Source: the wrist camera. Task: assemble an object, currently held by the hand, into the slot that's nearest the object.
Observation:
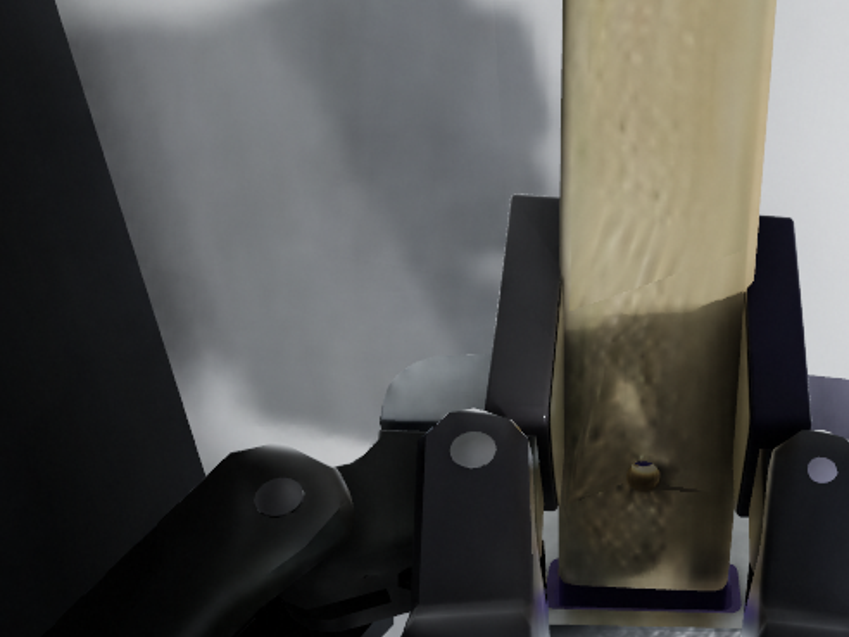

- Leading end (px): (644, 576)
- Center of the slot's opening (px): (644, 584)
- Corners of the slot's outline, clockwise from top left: (559, 559), (728, 565), (733, 610), (552, 606)
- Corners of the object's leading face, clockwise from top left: (564, 558), (721, 564), (726, 595), (559, 590)
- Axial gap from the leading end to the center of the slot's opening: 1 mm
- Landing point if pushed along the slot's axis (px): (643, 583)
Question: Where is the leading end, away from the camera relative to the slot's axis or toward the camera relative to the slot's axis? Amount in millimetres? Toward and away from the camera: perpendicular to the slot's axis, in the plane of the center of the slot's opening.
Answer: 0 mm
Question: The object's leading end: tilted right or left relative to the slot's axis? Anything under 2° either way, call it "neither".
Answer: neither
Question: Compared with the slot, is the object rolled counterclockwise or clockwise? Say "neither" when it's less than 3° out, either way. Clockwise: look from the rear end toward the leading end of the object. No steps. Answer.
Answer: neither
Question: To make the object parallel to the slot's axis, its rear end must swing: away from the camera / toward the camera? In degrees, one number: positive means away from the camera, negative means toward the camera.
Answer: -8.0
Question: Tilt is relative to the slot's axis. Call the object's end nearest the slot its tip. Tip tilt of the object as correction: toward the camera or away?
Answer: As correction, the tip should be tilted 8.0° away from the camera.
